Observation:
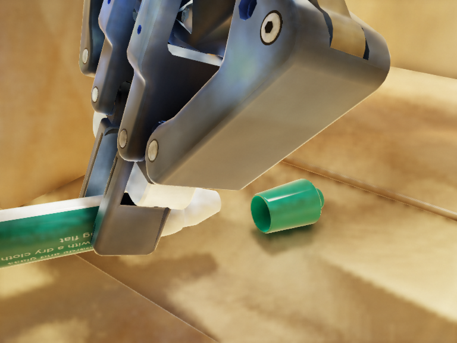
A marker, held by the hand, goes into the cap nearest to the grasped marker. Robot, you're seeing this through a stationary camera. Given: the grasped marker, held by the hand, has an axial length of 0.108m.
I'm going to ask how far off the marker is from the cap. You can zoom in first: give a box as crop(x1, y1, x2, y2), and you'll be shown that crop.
crop(140, 120, 300, 280)
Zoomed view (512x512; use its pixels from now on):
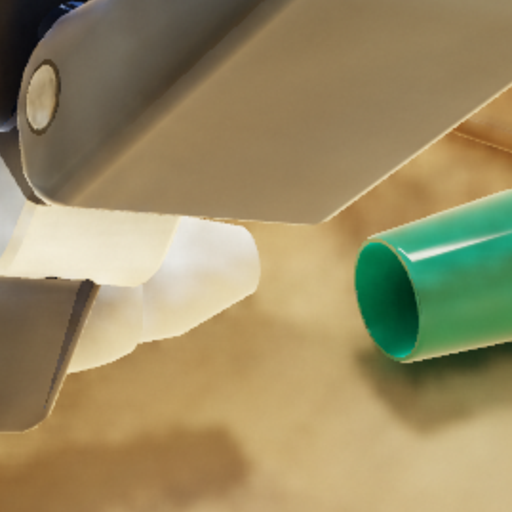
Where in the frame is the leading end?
x=244, y=259
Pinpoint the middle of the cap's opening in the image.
x=386, y=299
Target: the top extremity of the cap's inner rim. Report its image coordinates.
x=371, y=242
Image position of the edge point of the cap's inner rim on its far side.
x=359, y=305
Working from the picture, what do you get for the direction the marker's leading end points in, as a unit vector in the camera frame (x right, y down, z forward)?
[0.88, -0.13, 0.46]
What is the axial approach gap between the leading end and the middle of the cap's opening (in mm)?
18.1 mm
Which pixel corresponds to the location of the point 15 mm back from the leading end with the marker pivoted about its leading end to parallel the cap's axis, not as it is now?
x=127, y=289
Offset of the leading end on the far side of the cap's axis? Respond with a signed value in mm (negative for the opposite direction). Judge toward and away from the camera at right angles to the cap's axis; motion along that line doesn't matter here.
-1.7
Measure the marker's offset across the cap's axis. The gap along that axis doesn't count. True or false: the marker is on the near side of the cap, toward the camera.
True
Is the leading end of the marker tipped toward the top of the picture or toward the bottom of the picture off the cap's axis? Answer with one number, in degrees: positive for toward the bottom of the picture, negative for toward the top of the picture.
4
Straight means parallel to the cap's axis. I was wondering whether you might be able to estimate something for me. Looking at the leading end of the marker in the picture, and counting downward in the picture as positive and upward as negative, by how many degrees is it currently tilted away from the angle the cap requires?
+4°
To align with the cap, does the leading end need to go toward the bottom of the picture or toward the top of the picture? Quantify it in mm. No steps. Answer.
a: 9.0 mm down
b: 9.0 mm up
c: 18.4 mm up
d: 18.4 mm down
a
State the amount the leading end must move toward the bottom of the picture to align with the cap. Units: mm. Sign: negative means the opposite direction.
9.0
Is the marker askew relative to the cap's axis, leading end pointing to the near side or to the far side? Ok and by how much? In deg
Far side, 2°
